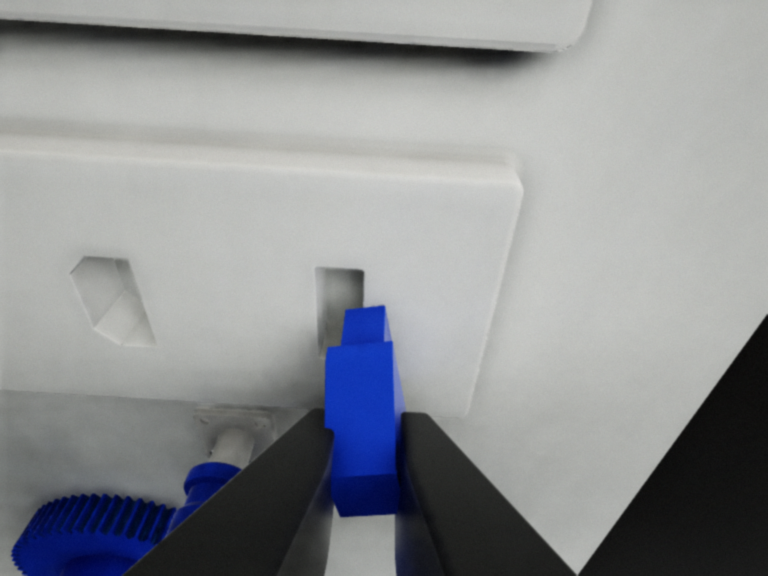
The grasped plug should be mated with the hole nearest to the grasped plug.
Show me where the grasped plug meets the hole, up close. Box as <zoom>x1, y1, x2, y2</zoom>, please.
<zoom>230, 200, 560, 530</zoom>
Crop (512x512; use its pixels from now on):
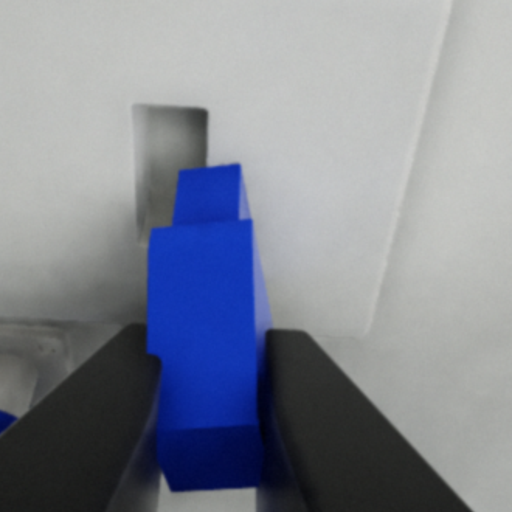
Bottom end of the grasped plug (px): (224, 230)
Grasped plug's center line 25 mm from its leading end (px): (212, 447)
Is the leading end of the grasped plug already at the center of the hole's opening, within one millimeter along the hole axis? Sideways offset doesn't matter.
Yes
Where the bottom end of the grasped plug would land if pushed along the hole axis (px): (224, 227)
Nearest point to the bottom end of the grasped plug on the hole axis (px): (169, 185)
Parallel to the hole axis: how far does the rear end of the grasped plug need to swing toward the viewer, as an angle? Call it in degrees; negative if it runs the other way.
0
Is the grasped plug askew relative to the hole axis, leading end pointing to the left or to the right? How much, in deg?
Left, 1°
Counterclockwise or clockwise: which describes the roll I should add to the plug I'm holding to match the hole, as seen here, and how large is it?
Clockwise, 12°.
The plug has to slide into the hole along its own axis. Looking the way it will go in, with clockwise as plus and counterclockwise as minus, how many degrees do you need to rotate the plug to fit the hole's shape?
+12°
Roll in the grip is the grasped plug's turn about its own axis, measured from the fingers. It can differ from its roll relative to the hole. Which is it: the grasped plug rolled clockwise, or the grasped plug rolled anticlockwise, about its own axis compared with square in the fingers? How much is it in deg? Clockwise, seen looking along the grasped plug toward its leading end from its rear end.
Anticlockwise, 12°
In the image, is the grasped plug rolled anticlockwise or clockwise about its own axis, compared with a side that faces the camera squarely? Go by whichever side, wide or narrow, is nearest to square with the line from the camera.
Anticlockwise
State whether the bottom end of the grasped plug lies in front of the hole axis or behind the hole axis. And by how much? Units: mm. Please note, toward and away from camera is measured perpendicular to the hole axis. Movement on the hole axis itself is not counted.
Behind, 5.5 mm
